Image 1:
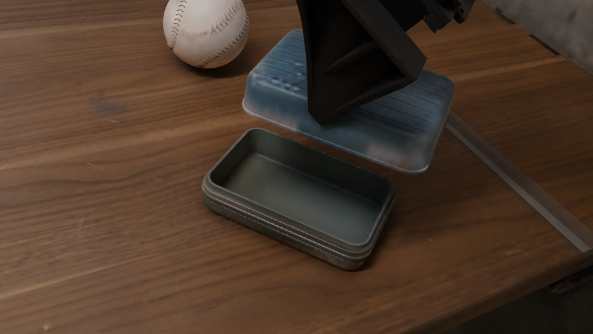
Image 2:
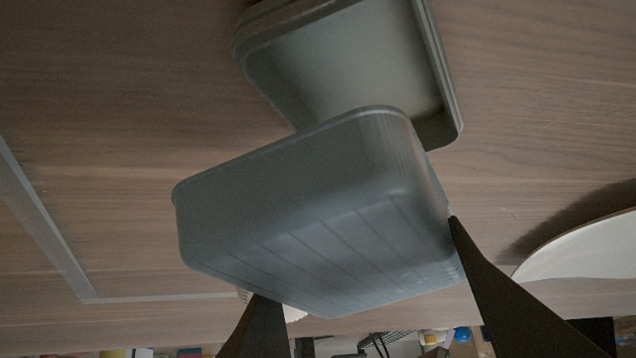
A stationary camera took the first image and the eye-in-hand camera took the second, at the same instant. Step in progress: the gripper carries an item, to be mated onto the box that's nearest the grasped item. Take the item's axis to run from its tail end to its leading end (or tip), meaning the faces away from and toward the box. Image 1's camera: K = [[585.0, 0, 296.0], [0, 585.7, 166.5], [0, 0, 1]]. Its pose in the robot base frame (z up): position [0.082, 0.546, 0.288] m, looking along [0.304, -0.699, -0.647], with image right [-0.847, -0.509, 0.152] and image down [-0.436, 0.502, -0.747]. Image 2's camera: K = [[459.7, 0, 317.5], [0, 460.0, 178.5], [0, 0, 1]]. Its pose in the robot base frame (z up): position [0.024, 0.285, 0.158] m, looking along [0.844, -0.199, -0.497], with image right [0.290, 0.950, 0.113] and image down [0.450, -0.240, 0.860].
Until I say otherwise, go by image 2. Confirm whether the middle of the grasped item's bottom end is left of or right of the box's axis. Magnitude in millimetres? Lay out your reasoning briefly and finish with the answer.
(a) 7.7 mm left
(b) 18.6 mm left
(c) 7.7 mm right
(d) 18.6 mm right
Leading end at [341, 215], box at [366, 107]
Gap along the axis ≈ 56.9 mm
Pushed straight on, it lands at [323, 101]
Its miss has a component of 40.9 px left
Scale that way ≈ 2.2 px/mm
Offset = 40.9 / 2.2 = 18.6 mm
Final answer: b

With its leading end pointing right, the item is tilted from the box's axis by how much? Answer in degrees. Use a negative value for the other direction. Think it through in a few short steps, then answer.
Leading end at [341, 215]
20 mm back along its center line: [351, 264]
If it were straight, that would be at [348, 265]
The difference has a component of 3.0 px right
At about 2.74 px/mm, that's 3.0 / 2.74 = 1.1 mm
Its tail end leans asin(1.1 / 20) = 3° that way, so its leading end points left
Final answer: -3

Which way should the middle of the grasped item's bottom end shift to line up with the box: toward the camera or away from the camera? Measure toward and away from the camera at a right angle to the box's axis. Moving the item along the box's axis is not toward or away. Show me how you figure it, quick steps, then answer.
Image 2: leading end at [341, 215], box at [366, 107]
Image 1: leading end at [347, 109], box at [303, 180]
Let g be the gap along the axis, d the offset away from image 2's camera, and s the offset to the right in image 2
s ≈ -18.5 mm
In image 2 it looks 38.4 mm out along the axis: 0.79 g + 0.61 d + 0.03 s = 38.4
In image 1 it looks 17.9 mm across the axis (right is positive): -0.87 d - 0.5 s = 17.9
Solving: g = 57.0 mm, d = -9.9 mm
Final answer: away
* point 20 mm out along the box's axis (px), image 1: [307, 158]
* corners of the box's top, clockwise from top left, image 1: [252, 123], [398, 181], [364, 250], [200, 180]
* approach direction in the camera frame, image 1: [-0.15, 0.75, 0.65]
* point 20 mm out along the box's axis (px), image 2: [373, 142]
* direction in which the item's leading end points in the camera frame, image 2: [-0.17, -0.85, 0.49]
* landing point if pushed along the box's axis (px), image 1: [330, 175]

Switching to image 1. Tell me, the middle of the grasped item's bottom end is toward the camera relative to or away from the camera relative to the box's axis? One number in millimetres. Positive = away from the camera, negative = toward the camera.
11.6

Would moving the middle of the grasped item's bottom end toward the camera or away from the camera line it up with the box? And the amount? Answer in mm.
toward, 11.6 mm
